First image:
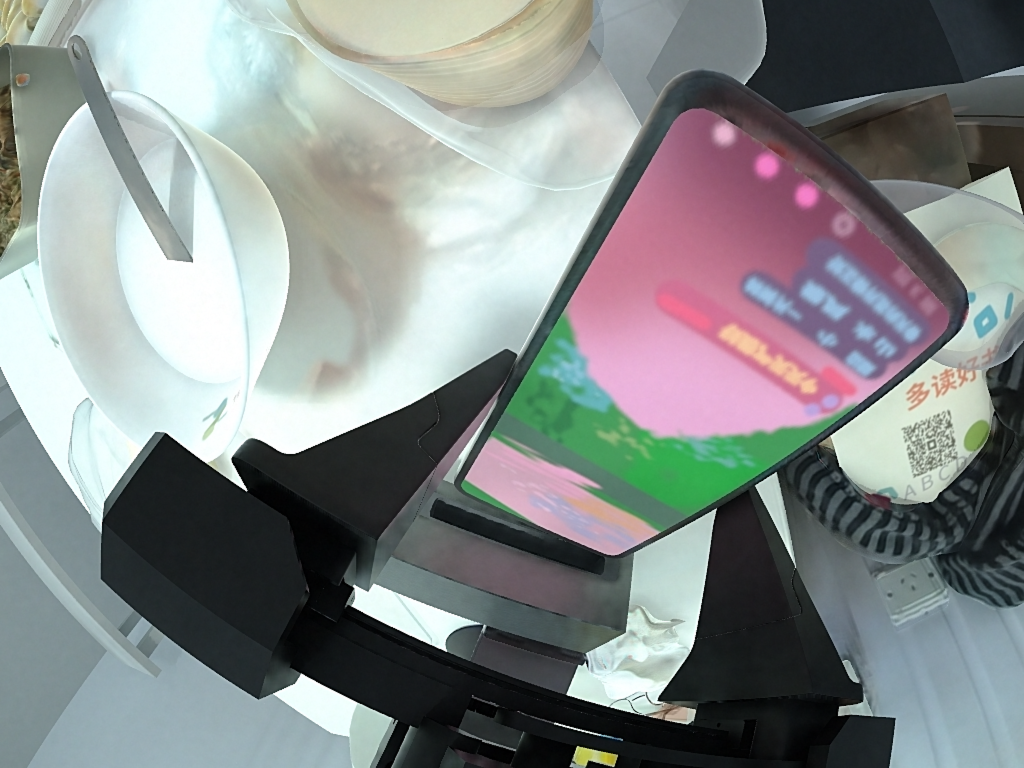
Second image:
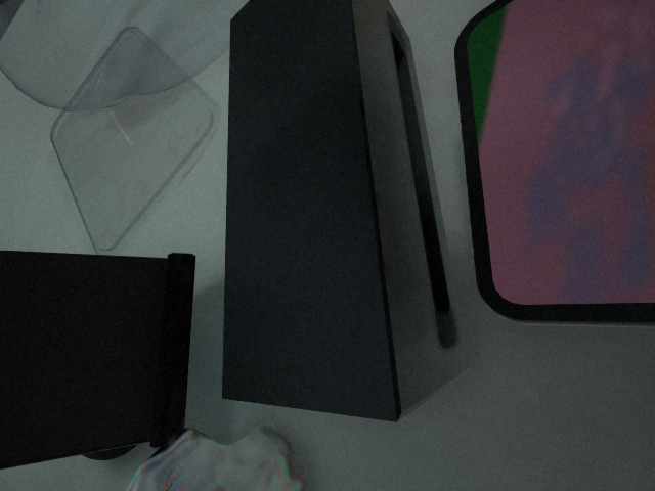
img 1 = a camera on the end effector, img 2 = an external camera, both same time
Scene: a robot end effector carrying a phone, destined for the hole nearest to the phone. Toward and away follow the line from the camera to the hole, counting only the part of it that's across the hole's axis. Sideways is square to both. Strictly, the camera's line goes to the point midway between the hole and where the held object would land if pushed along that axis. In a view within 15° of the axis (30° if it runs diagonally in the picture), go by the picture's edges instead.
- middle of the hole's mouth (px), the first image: [520, 537]
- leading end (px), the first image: [538, 519]
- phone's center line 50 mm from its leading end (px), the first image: [593, 470]
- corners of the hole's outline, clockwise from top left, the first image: [436, 495], [605, 554], [602, 576], [428, 515]
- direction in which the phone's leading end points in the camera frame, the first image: [-0.32, 0.56, 0.77]
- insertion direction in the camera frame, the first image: [-0.28, 0.69, 0.67]
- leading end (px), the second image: [468, 164]
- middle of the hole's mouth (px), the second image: [418, 159]
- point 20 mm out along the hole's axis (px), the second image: [503, 126]
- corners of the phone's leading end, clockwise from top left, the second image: [449, 40], [463, 62], [489, 306], [474, 304]
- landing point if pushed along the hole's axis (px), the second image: [427, 178]
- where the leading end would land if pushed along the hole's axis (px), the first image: [530, 530]
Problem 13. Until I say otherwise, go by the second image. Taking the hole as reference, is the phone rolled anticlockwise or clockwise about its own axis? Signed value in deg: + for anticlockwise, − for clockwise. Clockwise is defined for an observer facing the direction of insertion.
-3
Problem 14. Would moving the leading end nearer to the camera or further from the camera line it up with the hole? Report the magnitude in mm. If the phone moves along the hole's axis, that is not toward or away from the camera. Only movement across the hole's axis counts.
nearer, 3 mm
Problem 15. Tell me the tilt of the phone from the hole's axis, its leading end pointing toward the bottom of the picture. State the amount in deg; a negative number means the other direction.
0
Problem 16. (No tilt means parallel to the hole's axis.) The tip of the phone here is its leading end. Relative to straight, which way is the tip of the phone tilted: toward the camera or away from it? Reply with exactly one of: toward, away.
away
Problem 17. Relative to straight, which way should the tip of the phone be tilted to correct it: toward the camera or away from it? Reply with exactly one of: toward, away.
toward
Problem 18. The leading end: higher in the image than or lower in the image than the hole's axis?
lower
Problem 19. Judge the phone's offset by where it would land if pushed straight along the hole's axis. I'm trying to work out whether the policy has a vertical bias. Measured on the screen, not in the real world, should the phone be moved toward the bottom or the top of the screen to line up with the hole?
Top
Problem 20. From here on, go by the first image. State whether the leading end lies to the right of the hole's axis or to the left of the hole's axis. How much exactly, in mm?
right, 2 mm
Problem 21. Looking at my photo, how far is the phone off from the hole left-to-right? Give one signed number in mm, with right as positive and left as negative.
+2 mm
